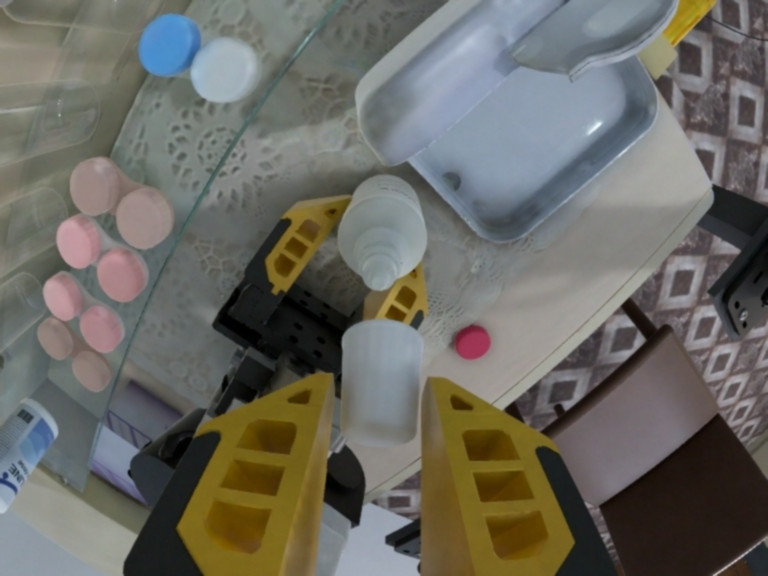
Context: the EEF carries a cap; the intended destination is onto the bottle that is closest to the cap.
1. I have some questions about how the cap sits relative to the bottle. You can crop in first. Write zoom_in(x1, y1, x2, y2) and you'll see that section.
zoom_in(260, 230, 460, 430)
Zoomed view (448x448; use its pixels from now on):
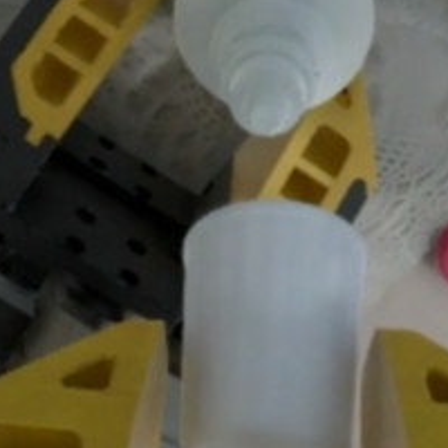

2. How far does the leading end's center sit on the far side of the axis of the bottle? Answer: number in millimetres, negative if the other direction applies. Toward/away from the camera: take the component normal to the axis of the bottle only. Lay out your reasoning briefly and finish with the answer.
Leading end at (275, 252), bottle at (265, 119)
Gap along the axis ≈ 33.9 mm
Pushed straight on, it lands at (278, 139)
Its miss has a component of 18.9 px away from the camera
Scale that way ≈ 5.33 px/mm
Offset = 18.9 / 5.33 = 3.5 mm
Final answer: 3.5

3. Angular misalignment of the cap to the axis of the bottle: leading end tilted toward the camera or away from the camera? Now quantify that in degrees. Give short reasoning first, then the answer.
If it were straight, the cap would be seen about 34° from end-on
It's seen about 56° from end-on
Its back end leans 56 - 34 = 22° away from the camera, so its leading end points toward the camera
Final answer: toward, 22°
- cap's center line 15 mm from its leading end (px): (270, 350)
